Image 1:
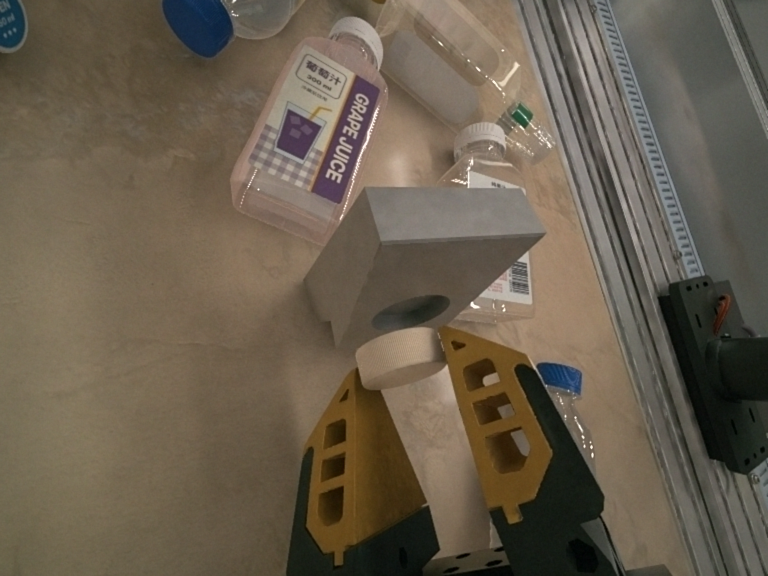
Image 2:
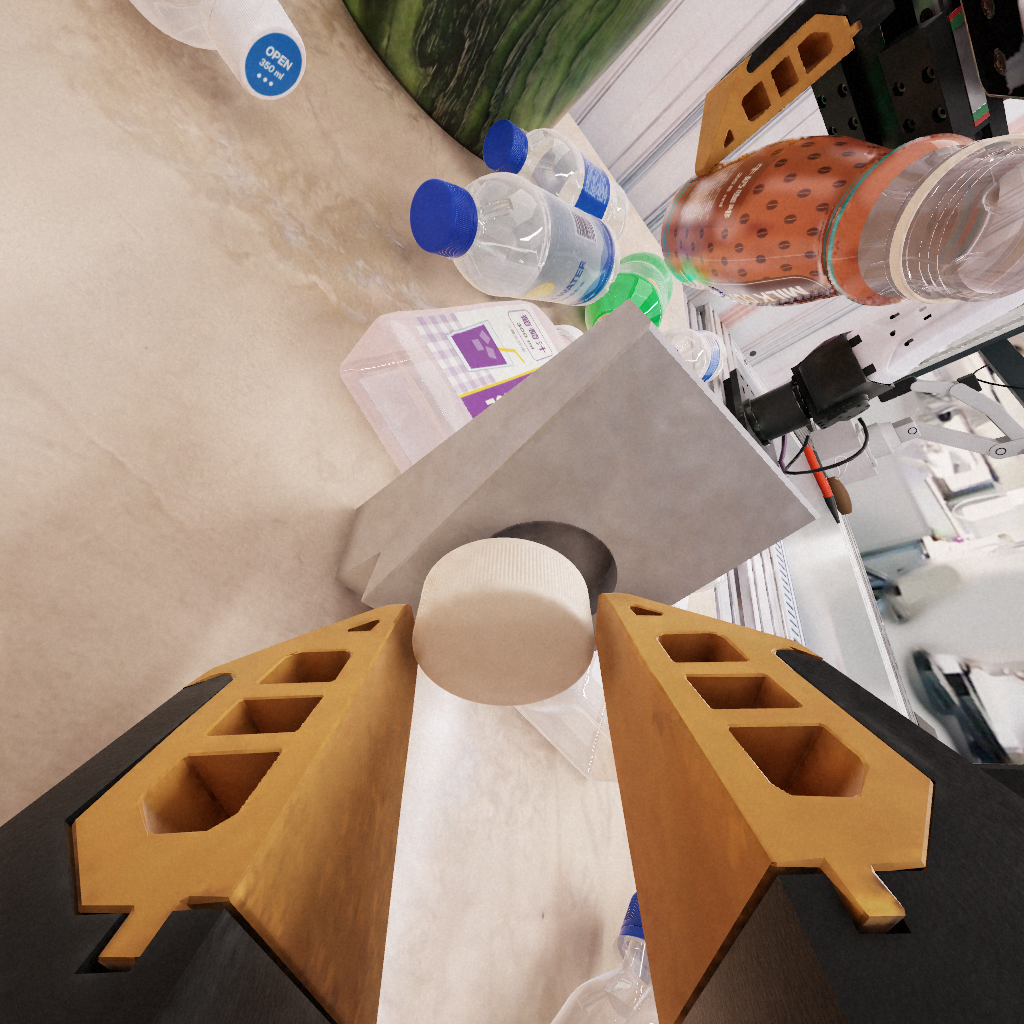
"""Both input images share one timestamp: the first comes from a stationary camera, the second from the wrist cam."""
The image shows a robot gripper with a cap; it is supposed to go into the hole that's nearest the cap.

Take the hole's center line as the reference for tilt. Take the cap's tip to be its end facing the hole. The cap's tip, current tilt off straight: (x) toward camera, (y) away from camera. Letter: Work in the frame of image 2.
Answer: y

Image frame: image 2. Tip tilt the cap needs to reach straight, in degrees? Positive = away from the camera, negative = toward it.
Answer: -2°

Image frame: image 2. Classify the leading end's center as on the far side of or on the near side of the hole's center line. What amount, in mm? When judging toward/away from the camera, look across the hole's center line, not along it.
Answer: 5 mm to the near side

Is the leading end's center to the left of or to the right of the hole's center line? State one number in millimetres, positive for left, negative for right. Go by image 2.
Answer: 8
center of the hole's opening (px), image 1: x=410, y=314
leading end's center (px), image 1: x=397, y=345
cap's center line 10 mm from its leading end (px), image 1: x=403, y=368
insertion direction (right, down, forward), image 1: [-0.25, -0.87, 0.43]
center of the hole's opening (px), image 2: x=542, y=580
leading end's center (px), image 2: x=505, y=603
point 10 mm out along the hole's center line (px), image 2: x=542, y=611
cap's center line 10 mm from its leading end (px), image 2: x=503, y=639
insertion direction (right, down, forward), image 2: [0.03, -0.58, 0.81]
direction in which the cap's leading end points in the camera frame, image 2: [0.02, -0.55, 0.84]
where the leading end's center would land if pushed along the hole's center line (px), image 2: x=507, y=564
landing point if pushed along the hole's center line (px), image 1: x=389, y=319

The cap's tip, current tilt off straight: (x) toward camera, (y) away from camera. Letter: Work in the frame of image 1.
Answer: y

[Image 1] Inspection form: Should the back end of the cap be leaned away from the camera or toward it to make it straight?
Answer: The back end should be leaned 2° away from the camera.
